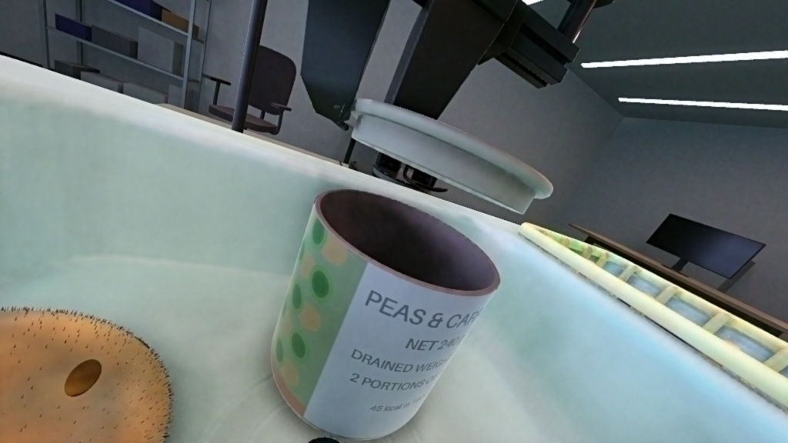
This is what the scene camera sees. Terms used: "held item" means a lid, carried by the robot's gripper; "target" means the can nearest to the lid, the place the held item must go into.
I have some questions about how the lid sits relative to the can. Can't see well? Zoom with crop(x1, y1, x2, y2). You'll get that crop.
crop(210, 60, 590, 440)
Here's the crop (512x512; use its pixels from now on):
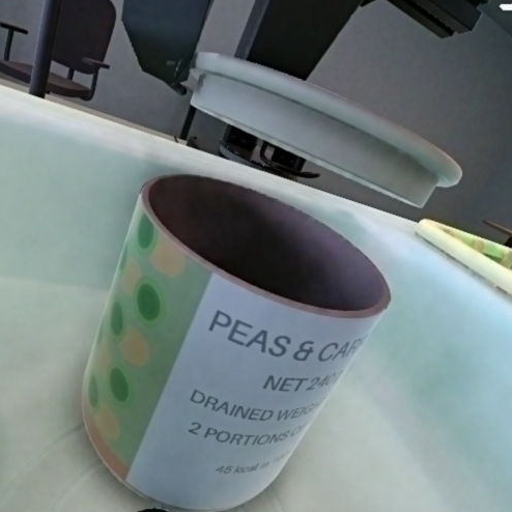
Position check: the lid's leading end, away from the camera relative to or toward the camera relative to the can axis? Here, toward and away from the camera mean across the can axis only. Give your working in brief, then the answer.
Bottom at [302, 155], can at [269, 227]
Gap along the axis ≈ 18.6 mm
Pushed straight in, it lands at [271, 221]
Its miss has a component of 6.8 px away from the camera
Scale that way ≈ 1.2 px/mm
Offset = 6.8 / 1.2 = 5.7 mm
Answer: Away
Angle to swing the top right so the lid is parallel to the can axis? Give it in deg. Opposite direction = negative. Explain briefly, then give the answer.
Bottom at [302, 155]
10 mm back along its center line: [320, 116]
If it were straight, that would be at [320, 116]
The difference has a component of 0.3 px right
At about 4.22 px/mm, that's 0.3 / 4.22 = 0.1 mm
Its top leans asin(0.1 / 10) = 1° that way, so its bottom points left
Answer: -1
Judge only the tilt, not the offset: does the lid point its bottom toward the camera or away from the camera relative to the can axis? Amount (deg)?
Toward, 6 degrees
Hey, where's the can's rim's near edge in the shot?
[245, 281]
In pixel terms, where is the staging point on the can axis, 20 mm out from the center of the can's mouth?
[304, 152]
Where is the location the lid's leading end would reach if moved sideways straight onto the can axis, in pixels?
[302, 157]
